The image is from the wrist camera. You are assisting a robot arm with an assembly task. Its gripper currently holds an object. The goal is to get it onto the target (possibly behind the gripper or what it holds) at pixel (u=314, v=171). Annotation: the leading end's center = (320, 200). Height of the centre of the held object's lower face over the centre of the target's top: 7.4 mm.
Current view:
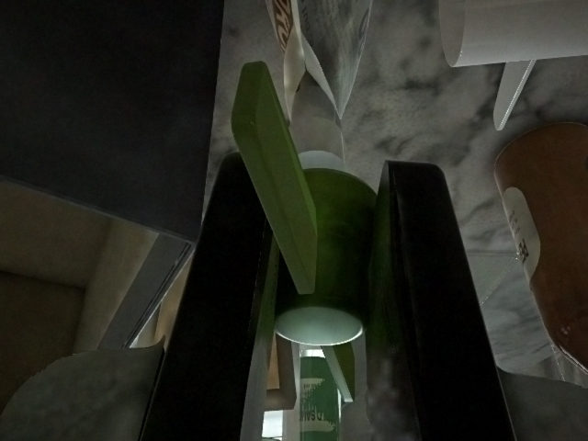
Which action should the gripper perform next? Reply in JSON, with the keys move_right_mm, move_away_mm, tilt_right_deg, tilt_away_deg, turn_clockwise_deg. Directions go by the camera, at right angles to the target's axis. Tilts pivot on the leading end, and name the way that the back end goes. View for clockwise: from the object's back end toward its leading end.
{"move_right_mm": -0.7, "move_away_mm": 2.0, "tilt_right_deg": 4, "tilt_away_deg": 2, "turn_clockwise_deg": 0}
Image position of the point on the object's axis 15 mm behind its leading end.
(316, 288)
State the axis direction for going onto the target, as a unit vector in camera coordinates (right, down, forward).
[-0.01, -0.81, 0.58]
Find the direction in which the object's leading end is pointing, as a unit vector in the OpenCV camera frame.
[0.06, -0.79, 0.61]
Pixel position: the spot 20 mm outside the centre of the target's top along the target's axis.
(319, 282)
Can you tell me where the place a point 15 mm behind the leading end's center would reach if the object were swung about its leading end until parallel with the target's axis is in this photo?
(324, 290)
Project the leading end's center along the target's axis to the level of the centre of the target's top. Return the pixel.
(318, 162)
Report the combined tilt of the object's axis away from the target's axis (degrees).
4.7
